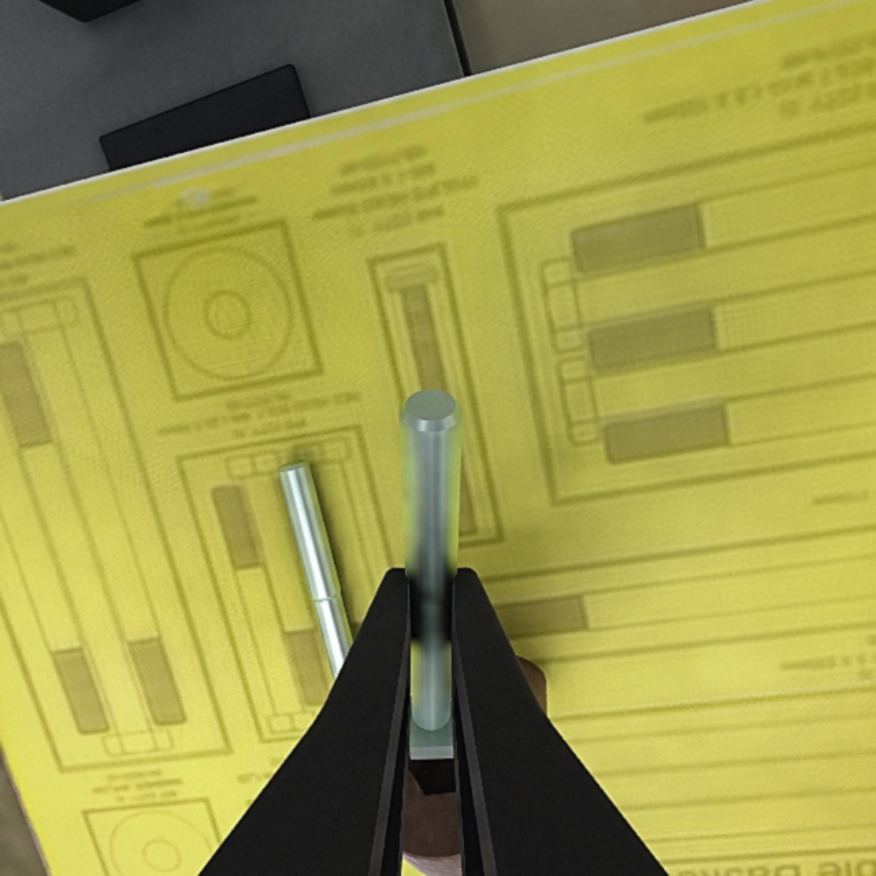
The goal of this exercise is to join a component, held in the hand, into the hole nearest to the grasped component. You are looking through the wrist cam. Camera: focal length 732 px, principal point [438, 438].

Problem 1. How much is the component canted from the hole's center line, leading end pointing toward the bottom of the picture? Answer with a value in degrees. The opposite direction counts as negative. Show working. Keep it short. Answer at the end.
Leading end at [431, 726]
50 mm back along its center line: [430, 547]
If it were straight, that would be at [340, 593]
The difference has a component of 42.1 px toward the top of the picture
At about 6.3 px/mm, that's 42.1 / 6.3 = 6.7 mm
Its back end leans asin(6.7 / 50) = 8° that way, so its leading end points toward the bottom of the picture
Answer: 8
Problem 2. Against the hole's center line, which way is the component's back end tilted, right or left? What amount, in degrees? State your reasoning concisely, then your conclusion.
Leading end at [431, 726]
50 mm back along its center line: [430, 547]
If it were straight, that would be at [340, 593]
The difference has a component of 84.8 px right
At about 7.02 px/mm, that's 84.8 / 7.02 = 12.1 mm
Its back end leans asin(12.1 / 50) = 14° that way, so its leading end points left
Answer: Right, 14°
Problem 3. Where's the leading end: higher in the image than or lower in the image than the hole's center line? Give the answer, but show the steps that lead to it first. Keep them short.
Leading end at [431, 726], hole at [440, 752]
Gap along the axis ≈ 5.8 mm
Pushed straight in, it lands at [438, 737]
Its miss has a component of 15.5 px toward the top of the picture
Scale that way ≈ 5.42 px/mm
Offset = 15.5 / 5.42 = 2.9 mm
Answer: Higher
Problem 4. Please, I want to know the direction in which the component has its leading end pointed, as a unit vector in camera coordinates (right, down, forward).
[0.00, 0.76, 0.65]
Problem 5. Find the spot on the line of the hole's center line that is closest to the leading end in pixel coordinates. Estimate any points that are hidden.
[432, 742]
